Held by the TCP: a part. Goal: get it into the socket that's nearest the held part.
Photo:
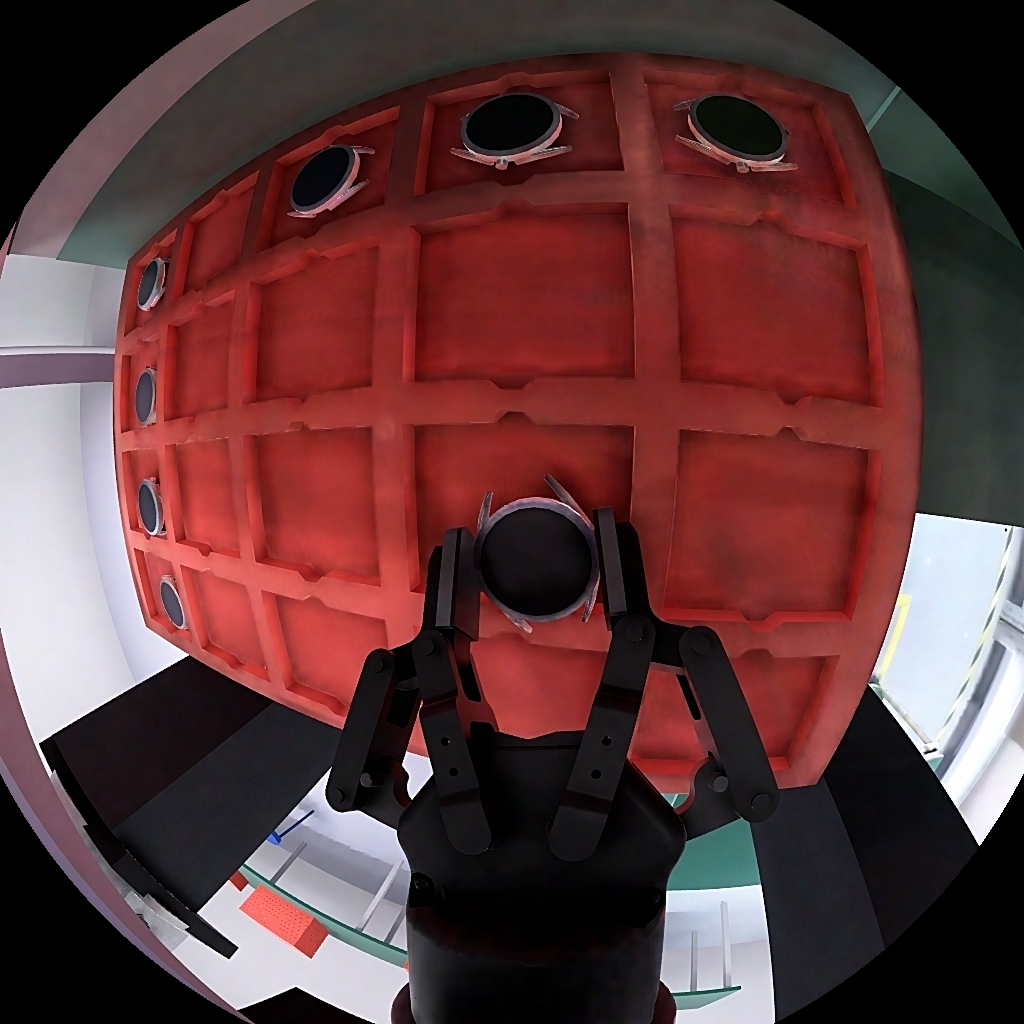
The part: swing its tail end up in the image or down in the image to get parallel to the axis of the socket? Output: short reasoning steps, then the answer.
Leading end at [538, 556]
10 mm back along its center line: [535, 563]
If it were straight, that would be at [533, 564]
The difference has a component of 1.6 px up in the image
At about 2.66 px/mm, that's 1.6 / 2.66 = 0.6 mm
Its tail end leans asin(0.6 / 10) = 3° that way, so its leading end points down in the image
=> down

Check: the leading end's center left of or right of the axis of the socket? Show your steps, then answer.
Leading end at [538, 556], socket at [509, 518]
Gap along the axis ≈ 1.8 mm
Pushed straight in, it lands at [539, 554]
Its miss has a component of 30.5 px right
Scale that way ≈ 2.56 px/mm
Offset = 30.5 / 2.56 = 11.9 mm
=> right

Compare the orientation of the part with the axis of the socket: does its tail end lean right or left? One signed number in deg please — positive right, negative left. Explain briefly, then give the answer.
Leading end at [538, 556]
10 mm back along its center line: [535, 563]
If it were straight, that would be at [533, 564]
The difference has a component of 1.5 px right
At about 2.77 px/mm, that's 1.5 / 2.77 = 0.5 mm
Its tail end leans asin(0.5 / 10) = 3° that way, so its leading end points left
=> 3

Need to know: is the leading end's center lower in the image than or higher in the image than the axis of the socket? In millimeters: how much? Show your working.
Leading end at [538, 556], socket at [509, 518]
Gap along the axis ≈ 1.8 mm
Pushed straight in, it lands at [539, 554]
Its miss has a component of 34.7 px down in the image
Scale that way ≈ 2.53 px/mm
Offset = 34.7 / 2.53 = 13.7 mm
=> lower, 13.7 mm

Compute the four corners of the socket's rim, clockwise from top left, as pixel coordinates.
[401, 413], [637, 413], [621, 625], [410, 600]

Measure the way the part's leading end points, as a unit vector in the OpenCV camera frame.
[0.20, -0.14, 0.97]

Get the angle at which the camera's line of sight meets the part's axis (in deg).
16 deg

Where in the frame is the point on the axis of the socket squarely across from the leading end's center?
[508, 519]
